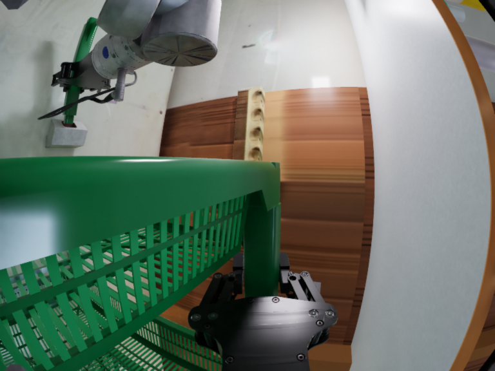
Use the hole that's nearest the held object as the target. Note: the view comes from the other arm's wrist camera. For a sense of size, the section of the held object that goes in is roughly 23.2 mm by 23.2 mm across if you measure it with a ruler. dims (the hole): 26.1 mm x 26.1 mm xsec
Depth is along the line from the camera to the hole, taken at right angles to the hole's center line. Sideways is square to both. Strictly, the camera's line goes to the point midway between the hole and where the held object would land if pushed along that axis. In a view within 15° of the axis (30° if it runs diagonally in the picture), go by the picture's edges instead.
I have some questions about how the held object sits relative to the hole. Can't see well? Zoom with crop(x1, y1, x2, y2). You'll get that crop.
crop(30, 80, 130, 180)
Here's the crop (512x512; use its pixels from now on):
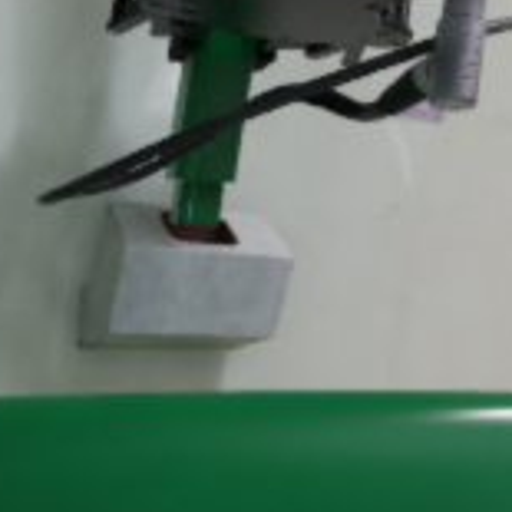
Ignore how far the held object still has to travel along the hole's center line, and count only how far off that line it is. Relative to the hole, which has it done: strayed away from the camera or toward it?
toward
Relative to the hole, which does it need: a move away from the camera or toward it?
away
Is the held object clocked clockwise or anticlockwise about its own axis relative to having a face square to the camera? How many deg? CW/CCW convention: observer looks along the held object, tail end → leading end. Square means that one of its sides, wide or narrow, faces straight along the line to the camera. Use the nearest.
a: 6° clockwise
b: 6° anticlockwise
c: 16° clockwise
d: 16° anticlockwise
d
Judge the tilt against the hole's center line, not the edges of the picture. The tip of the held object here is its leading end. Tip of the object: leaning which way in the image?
Right
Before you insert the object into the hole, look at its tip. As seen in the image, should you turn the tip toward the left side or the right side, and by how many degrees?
The left side, 9 degrees
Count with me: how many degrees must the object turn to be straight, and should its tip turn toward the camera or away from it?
18 degrees, away from the camera.
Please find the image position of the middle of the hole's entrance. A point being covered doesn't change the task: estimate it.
[198, 228]
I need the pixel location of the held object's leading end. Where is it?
[194, 223]
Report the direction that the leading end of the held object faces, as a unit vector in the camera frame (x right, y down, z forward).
[-0.18, 0.96, 0.21]
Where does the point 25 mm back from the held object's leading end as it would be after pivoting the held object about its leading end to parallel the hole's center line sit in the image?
[214, 152]
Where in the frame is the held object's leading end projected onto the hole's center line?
[202, 214]
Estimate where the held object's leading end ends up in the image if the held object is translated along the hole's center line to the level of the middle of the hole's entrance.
[190, 238]
